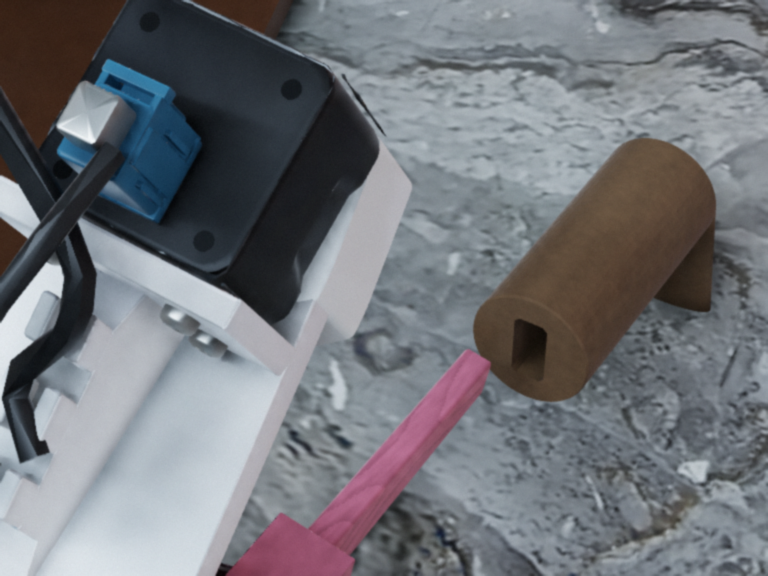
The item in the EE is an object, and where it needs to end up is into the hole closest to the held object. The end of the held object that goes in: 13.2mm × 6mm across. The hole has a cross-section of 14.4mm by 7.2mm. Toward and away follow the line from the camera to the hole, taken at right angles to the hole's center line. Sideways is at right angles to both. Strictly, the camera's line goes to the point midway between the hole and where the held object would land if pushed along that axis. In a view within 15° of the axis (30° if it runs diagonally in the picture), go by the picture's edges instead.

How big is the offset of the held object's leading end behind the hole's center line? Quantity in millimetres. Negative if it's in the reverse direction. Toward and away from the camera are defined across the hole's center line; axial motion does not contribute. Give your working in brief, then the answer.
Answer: Leading end at [475, 368], hole at [529, 350]
Gap along the axis ≈ 8.6 mm
Pushed straight in, it lands at [497, 343]
Its miss has a component of 14.7 px away from the viewer
Scale that way ≈ 3.33 px/mm
Offset = 14.7 / 3.33 = 4.4 mm
So: 4.4

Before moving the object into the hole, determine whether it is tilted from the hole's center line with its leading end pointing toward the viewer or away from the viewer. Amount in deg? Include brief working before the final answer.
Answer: Leading end at [475, 368]
50 mm back along its center line: [339, 530]
If it were straight, that would be at [340, 530]
The difference has a component of 0.3 px away from the viewer
At about 3.16 px/mm, that's 0.3 / 3.16 = 0.1 mm
Its rear end leans asin(0.1 / 50) = 0° that way
So: 0°

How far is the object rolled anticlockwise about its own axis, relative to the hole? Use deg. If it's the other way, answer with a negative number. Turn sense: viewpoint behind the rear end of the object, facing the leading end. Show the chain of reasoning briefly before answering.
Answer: Across its leading end, its midline runs from [462, 360] to [488, 376]
Matched to the hole, that would run from [462, 363] to [489, 374]
So it's rolled about 12° clockwise
So: -12

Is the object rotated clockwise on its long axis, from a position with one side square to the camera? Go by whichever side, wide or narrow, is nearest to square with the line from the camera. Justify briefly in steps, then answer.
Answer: Across its leading end, its midline runs from [462, 360] to [488, 376]
Square to the camera, that would run from [463, 358] to [487, 378]
So it's rolled about 14° anticlockwise
So: no

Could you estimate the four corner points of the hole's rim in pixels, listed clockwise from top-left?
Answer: [514, 316], [547, 329], [542, 383], [511, 370]

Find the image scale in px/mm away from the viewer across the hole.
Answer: 3.4

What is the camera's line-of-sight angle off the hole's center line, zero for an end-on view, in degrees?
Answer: 49°

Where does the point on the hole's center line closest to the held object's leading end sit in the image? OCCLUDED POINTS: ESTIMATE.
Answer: [507, 376]
